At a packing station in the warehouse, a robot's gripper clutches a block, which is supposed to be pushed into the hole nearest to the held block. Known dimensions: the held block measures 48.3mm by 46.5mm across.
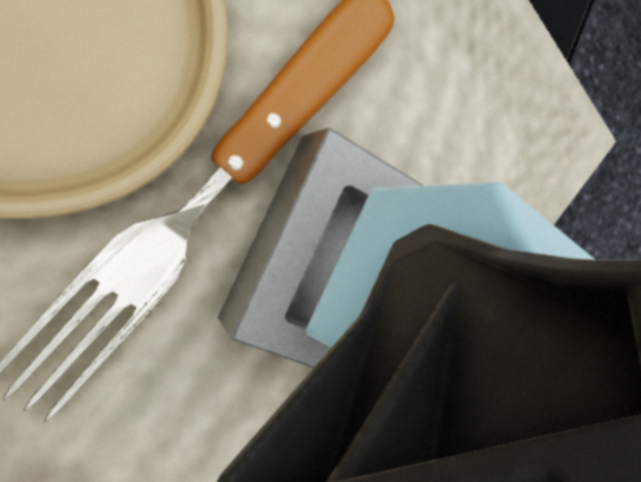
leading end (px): (395, 289)
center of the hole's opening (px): (374, 279)
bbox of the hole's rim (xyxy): [282, 182, 455, 365]
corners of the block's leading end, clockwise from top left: (371, 185), (472, 253), (417, 381), (302, 332)
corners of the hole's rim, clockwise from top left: (346, 182), (455, 243), (400, 365), (282, 320)
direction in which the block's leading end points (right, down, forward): [-0.56, -0.14, 0.82]
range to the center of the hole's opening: 19.1 cm
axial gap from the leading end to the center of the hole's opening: 24.4 mm
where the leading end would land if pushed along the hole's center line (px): (366, 278)
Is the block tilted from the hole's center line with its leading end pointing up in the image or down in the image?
down
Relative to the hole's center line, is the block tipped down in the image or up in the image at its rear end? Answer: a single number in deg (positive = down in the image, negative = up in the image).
-4
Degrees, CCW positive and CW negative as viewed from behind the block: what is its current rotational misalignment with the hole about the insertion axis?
-2°
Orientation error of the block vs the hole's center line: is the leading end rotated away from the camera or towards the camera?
towards
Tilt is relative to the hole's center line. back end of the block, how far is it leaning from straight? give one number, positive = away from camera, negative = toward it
+6°
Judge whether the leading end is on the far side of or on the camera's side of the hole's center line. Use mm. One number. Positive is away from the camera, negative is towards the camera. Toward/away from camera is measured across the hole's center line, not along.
-3.2
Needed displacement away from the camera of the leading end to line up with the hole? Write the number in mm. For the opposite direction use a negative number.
+3.2
